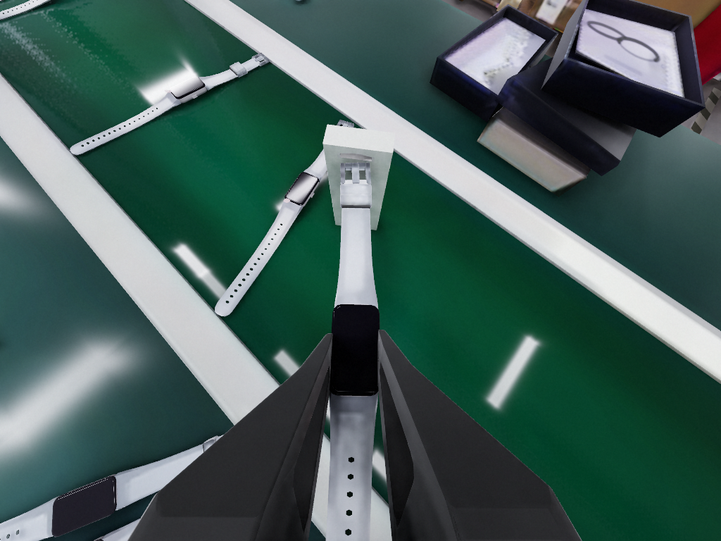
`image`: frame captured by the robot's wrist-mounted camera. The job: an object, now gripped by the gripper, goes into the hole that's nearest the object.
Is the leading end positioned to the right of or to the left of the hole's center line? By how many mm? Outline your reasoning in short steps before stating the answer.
Leading end at [355, 162], hole at [355, 156]
Gap along the axis ≈ 1.9 mm
Pushed straight in, it lands at [355, 160]
Its miss has a component of 0.7 px to the right
Scale that way ≈ 1.46 px/mm
Offset = 0.7 / 1.46 = 0.5 mm
=> right, 0.5 mm

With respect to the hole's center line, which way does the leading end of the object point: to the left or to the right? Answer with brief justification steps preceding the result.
Leading end at [355, 162]
50 mm back along its center line: [354, 226]
If it were straight, that would be at [344, 226]
The difference has a component of 9.8 px to the right
At about 1.61 px/mm, that's 9.8 / 1.61 = 6.1 mm
Its back end leans asin(6.1 / 50) = 7° that way, so its leading end points to the left
=> left

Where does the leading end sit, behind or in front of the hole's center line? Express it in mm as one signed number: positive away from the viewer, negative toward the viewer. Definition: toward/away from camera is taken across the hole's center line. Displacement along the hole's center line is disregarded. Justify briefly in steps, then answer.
Leading end at [355, 162], hole at [355, 156]
Gap along the axis ≈ 1.9 mm
Pushed straight in, it lands at [355, 160]
Its miss has a component of 4.0 px away from the viewer
Scale that way ≈ 1.14 px/mm
Offset = 4.0 / 1.14 = 3.5 mm
=> 3.5

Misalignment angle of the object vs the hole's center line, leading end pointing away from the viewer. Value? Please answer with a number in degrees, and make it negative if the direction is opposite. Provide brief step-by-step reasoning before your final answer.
Leading end at [355, 162]
50 mm back along its center line: [354, 226]
If it were straight, that would be at [344, 226]
The difference has a component of 1.1 px toward the viewer
At about 0.78 px/mm, that's 1.1 / 0.78 = 1.4 mm
Its back end leans asin(1.4 / 50) = 2° that way, so its leading end points away from the viewer
=> 2
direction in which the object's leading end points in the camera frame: [0.00, -0.95, 0.32]
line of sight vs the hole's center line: 45°
